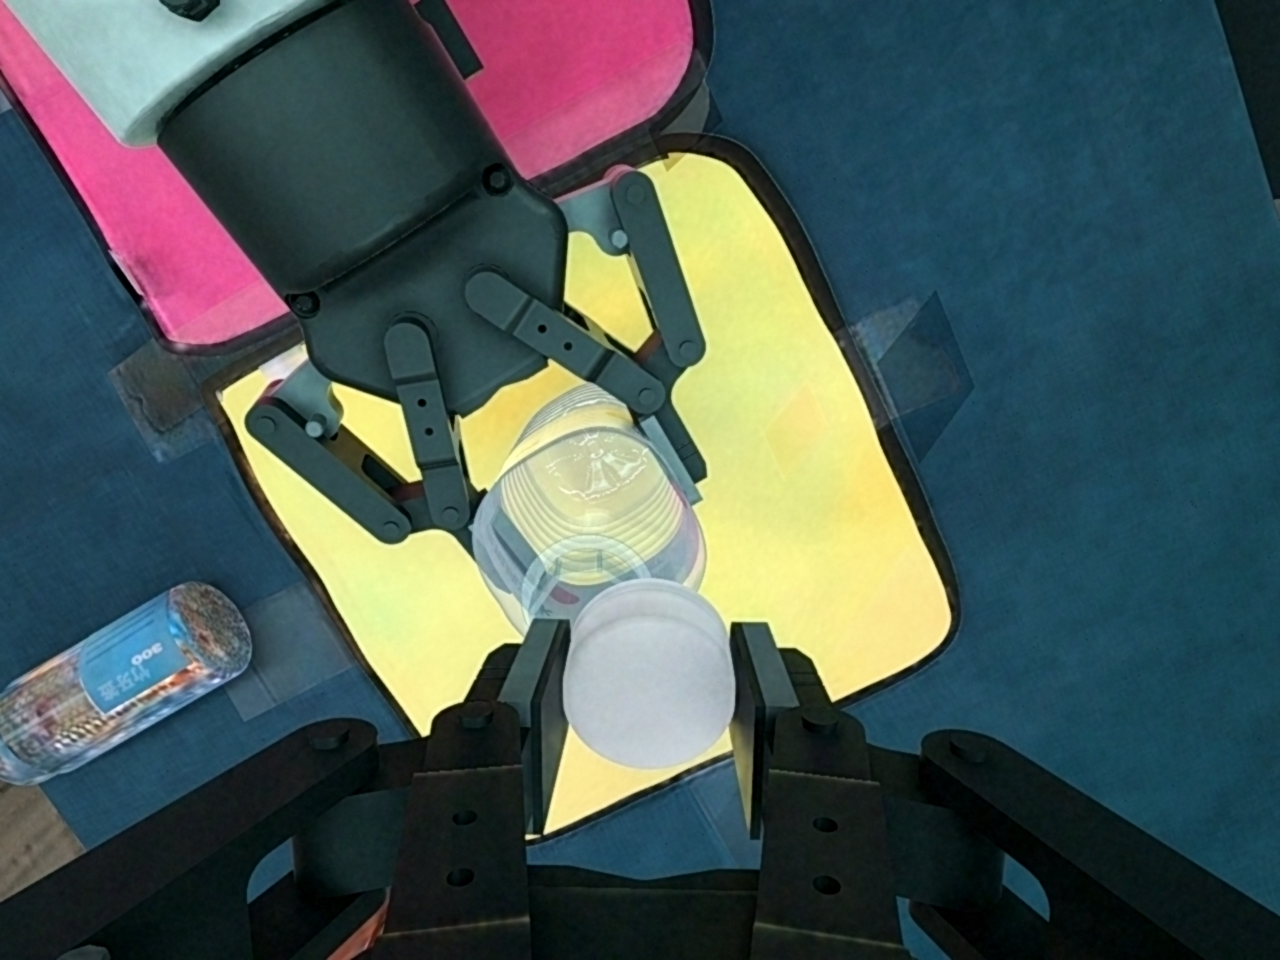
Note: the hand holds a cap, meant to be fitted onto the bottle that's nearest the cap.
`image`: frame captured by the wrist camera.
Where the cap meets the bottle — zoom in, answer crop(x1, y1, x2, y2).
crop(430, 410, 850, 830)
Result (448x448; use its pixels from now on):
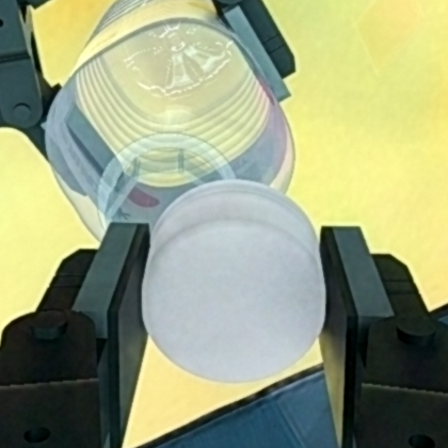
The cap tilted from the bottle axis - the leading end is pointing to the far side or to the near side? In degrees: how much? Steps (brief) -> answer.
If it were straight, the cap would be seen about 24° from end-on
It's seen about 30° from end-on
Its tail end leans 30 - 24 = 6° to the far side, so its leading end points to the near side
Final answer: Near side, 6°
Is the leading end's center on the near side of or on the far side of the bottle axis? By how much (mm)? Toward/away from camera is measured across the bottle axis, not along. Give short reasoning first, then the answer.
Leading end at (234, 257), bottle at (168, 229)
Gap along the axis ≈ 16.2 mm
Pushed straight on, it lands at (230, 224)
Its miss has a component of 1.9 px to the near side
Scale that way ≈ 4.59 px/mm
Offset = 1.9 / 4.59 = 0.4 mm
Final answer: Near side, 0.4 mm
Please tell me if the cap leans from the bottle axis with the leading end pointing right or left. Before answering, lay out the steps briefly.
Leading end at (234, 257)
10 mm back along its center line: (233, 285)
If it were straight, that would be at (237, 280)
The difference has a component of 3.8 px left
At about 5.68 px/mm, that's 3.8 / 5.68 = 0.7 mm
Its tail end leans asin(0.7 / 10) = 4° that way, so its leading end points right
Final answer: Right
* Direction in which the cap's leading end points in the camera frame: [0.02, -0.31, 0.95]
